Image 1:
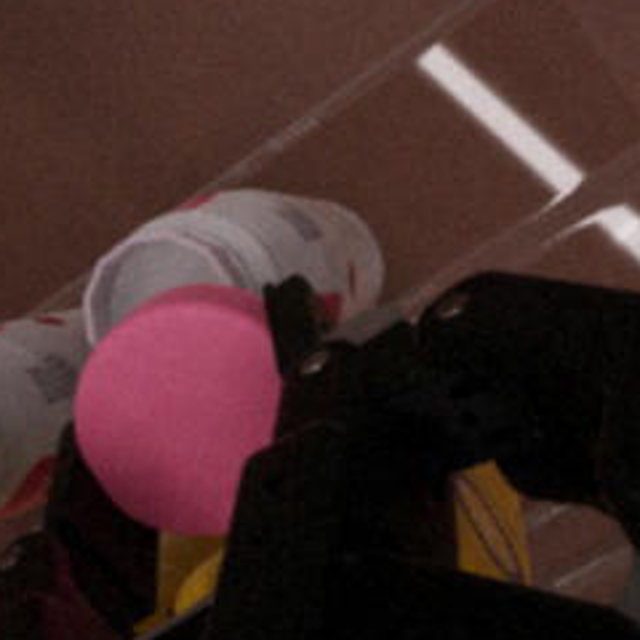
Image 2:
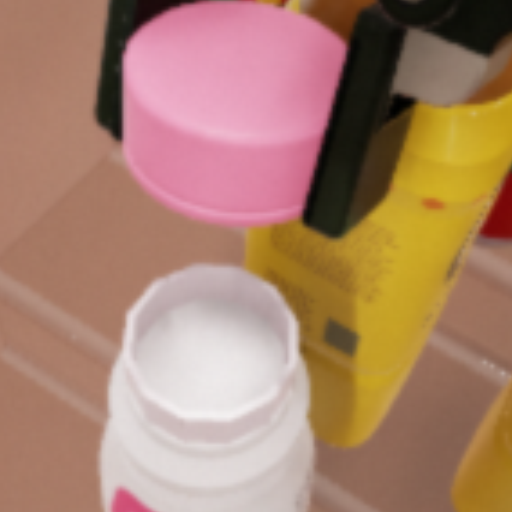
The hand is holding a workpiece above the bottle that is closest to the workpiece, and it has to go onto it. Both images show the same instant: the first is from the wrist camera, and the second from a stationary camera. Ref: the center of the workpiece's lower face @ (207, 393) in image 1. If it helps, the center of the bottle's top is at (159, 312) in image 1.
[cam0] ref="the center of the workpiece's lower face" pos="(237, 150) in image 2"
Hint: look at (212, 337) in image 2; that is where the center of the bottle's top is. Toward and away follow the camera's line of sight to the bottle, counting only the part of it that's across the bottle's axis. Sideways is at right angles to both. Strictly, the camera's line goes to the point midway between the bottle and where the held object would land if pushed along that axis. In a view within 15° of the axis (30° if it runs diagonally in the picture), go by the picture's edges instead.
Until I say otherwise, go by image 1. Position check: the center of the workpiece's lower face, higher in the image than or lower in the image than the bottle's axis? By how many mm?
Lower, 17.8 mm
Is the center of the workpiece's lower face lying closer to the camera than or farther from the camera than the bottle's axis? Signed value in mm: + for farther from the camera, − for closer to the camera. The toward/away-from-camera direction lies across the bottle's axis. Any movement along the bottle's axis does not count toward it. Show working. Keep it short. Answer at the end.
Image 1: leading end at (207, 393), bottle at (159, 312)
Image 2: leading end at (237, 150), bottle at (212, 337)
Let g be the gap along the axis, d the offset away from image 1's camera, and s the offset downward in image 1
s ≈ 17.8 mm
In image 1 it looks -4.5 mm out along the axis: 0.32 g + 0.94 d - 0.13 s = -4.5
In image 2 it looks 33.2 mm out along the axis: 0.46 g - 0.63 d + 0.63 s = 33.2
Solving: g = 30.4 mm, d = -12.7 mm
Answer: -12.7
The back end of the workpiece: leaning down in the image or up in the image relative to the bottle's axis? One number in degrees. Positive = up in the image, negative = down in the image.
-8
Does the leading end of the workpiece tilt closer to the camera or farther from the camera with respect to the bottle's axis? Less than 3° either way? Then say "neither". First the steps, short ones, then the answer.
Leading end at (207, 393)
10 mm back along its center line: (200, 408)
If it were straight, that would be at (192, 403)
The difference has a component of 5.2 px closer to the camera
At about 5.72 px/mm, that's 5.2 / 5.72 = 0.9 mm
Its back end leans asin(0.9 / 10) = 5° that way, so its leading end points farther from the camera
Answer: Farther
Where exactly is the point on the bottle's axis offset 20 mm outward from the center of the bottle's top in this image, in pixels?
(127, 321)
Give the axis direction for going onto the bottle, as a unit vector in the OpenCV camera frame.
[0.23, -0.09, 0.97]
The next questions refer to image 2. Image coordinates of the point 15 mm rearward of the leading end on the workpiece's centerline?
(243, 81)
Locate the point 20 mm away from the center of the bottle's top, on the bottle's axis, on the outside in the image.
(213, 284)
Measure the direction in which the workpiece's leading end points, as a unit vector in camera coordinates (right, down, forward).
[-0.14, 0.69, 0.71]
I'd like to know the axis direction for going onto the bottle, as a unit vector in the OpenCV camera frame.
[-0.12, 0.57, 0.81]
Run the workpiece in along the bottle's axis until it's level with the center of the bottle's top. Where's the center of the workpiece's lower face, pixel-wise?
(232, 245)
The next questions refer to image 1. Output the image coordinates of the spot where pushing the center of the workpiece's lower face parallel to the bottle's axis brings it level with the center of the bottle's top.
(246, 369)
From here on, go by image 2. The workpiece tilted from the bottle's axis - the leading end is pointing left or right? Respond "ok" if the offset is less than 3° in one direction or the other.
ok
